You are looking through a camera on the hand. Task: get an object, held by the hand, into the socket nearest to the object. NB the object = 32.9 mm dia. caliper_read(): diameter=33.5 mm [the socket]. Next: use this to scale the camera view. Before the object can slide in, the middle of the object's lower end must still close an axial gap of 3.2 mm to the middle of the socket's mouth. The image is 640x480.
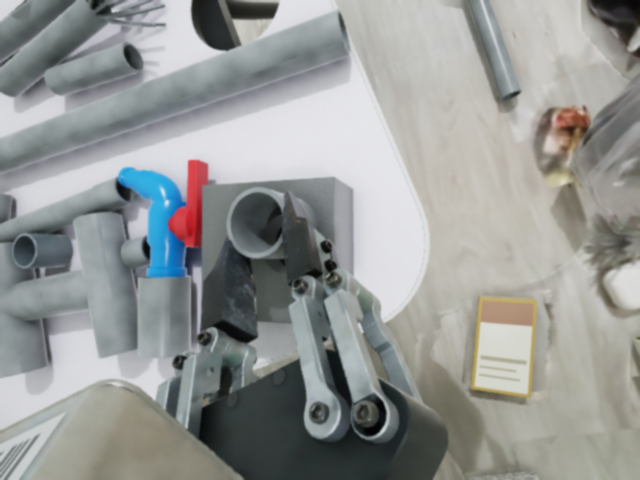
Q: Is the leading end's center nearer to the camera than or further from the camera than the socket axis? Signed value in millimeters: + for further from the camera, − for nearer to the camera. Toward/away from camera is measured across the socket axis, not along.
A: -1
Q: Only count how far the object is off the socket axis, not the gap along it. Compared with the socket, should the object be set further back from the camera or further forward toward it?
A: Further back
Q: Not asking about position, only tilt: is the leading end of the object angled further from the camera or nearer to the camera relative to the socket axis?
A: Nearer
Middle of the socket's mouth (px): (288,244)
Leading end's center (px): (289,228)
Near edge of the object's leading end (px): (317,230)
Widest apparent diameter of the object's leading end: 61 px
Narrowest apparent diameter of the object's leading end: 54 px
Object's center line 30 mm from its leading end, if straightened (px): (263,224)
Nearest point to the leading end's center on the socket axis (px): (285,243)
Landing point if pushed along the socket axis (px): (291,228)
